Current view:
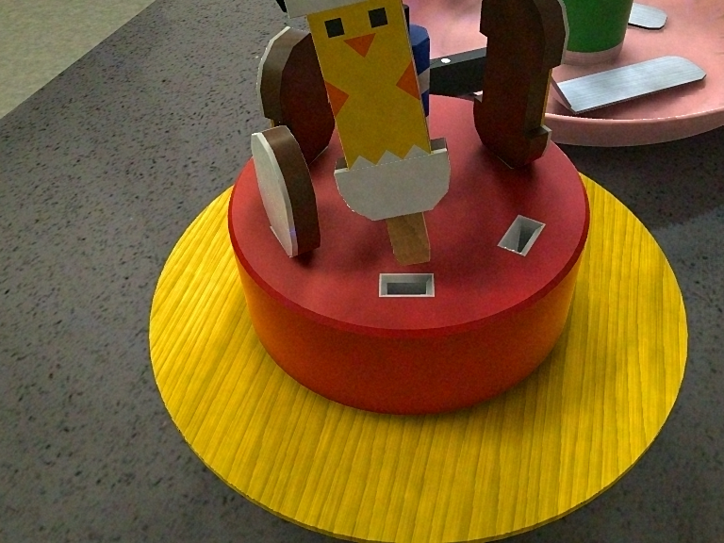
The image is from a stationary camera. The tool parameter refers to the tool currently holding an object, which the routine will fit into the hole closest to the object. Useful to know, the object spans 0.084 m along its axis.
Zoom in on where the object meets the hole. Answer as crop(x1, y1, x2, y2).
crop(310, 150, 500, 340)
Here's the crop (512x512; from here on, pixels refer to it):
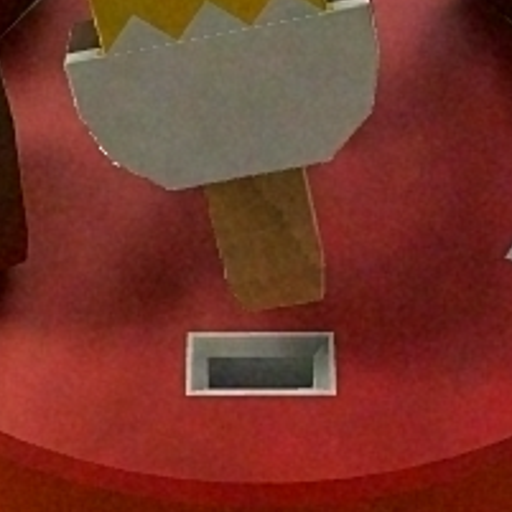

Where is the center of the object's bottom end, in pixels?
[284, 303]

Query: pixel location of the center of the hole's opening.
[260, 363]

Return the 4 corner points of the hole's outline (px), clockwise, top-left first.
[198, 340], [322, 340], [324, 386], [197, 386]

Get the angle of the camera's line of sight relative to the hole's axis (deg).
42°

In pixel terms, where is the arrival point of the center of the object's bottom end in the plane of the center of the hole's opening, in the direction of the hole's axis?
[283, 350]

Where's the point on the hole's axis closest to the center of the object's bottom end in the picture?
[260, 316]

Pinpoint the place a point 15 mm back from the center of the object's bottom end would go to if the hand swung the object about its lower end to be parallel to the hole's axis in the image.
[285, 185]

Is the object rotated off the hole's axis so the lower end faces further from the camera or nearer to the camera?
nearer

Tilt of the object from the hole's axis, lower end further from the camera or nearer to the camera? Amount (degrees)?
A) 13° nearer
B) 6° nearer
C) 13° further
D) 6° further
A

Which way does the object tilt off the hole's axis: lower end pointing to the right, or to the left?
right

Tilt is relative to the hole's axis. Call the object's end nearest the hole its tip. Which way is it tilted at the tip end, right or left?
right

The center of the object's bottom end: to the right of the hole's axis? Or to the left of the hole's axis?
right

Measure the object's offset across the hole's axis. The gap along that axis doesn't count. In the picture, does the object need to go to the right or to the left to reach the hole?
It needs to go to the left.

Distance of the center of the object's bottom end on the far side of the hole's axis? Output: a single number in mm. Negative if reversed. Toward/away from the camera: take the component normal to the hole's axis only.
1.6

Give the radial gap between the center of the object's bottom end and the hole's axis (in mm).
2.7 mm
